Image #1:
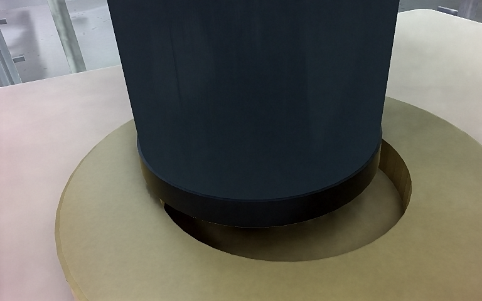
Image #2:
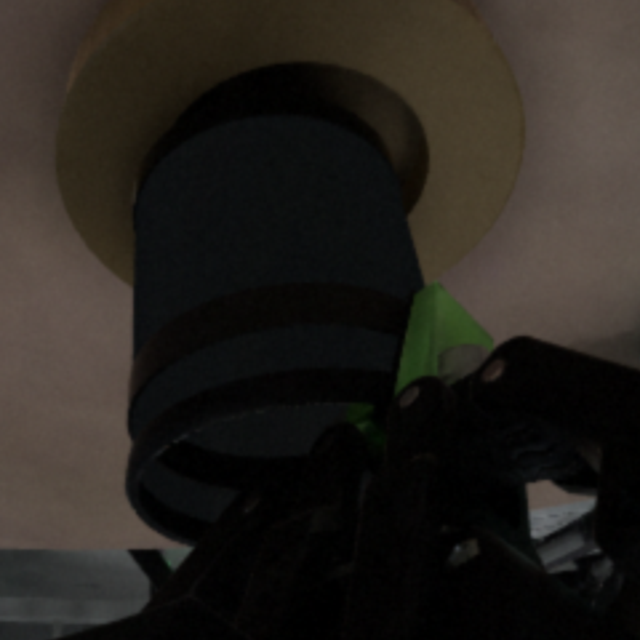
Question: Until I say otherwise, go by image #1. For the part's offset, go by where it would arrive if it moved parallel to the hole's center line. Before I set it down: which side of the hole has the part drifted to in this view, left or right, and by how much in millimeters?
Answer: Left, 7.7 millimeters
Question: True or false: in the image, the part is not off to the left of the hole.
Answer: False
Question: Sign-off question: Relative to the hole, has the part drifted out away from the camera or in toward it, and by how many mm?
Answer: Out away from the camera, 6.4 mm
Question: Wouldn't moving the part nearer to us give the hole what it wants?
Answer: Yes
